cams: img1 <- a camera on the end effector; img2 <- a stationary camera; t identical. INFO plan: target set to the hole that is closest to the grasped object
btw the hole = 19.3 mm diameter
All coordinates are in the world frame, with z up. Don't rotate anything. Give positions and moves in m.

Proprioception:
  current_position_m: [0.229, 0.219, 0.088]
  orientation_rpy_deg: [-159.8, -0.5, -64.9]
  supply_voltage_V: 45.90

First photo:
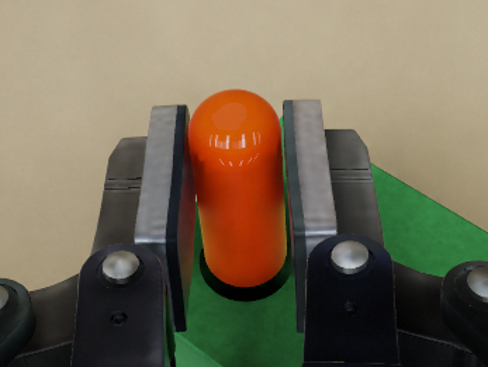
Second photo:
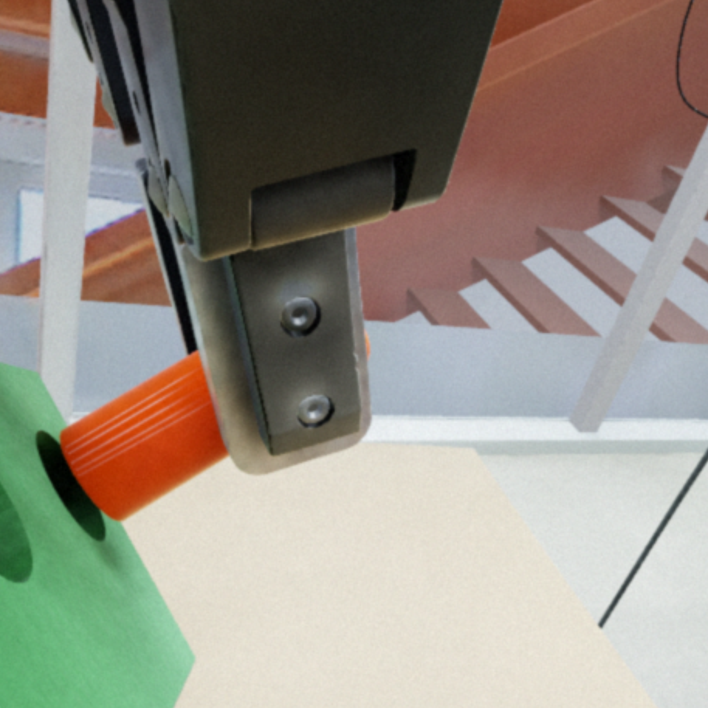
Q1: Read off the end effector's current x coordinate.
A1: 0.229
